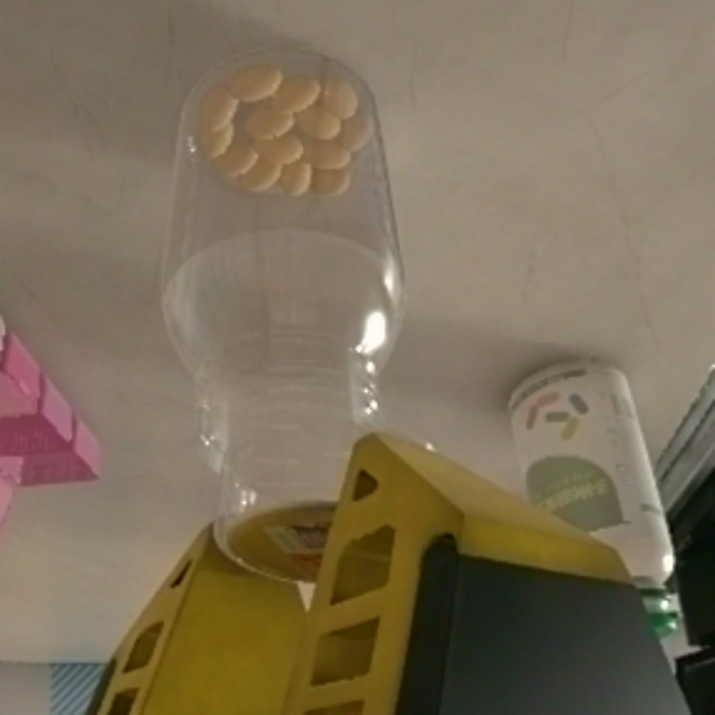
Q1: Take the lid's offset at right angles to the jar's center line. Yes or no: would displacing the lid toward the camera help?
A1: No

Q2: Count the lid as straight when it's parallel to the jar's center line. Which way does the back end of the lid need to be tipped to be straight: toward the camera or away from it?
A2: The back end needs to be tipped away from the camera.

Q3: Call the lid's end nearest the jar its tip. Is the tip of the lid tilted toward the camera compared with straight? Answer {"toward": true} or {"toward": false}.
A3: {"toward": false}

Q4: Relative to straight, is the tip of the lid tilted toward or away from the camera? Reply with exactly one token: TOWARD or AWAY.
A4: AWAY

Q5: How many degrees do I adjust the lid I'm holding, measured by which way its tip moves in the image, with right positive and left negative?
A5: -7°

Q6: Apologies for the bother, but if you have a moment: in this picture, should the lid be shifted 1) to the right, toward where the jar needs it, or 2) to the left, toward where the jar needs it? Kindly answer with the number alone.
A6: 2

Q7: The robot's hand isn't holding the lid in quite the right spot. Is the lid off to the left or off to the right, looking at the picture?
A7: It's off to the right.

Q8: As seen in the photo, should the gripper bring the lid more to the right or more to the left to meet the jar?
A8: It should bring it more to the left.
